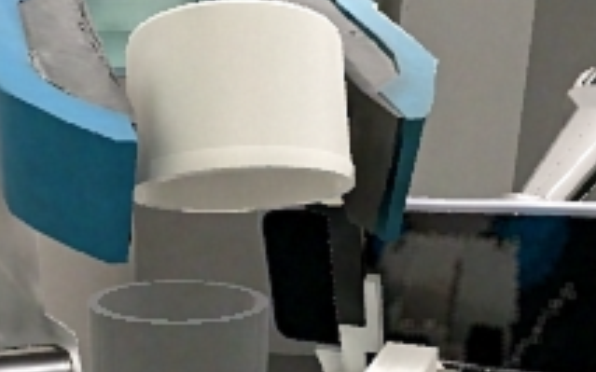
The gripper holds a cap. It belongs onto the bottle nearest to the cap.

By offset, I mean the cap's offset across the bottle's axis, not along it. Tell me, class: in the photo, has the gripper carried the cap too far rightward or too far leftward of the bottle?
It has carried it too far rightward.
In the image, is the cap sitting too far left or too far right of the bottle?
Right
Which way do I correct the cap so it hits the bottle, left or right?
left
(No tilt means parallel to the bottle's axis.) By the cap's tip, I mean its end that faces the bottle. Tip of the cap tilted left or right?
Right
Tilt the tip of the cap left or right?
Left
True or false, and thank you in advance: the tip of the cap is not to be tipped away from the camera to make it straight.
False
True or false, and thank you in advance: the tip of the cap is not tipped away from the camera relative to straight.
True
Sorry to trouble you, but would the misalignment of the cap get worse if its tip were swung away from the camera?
No
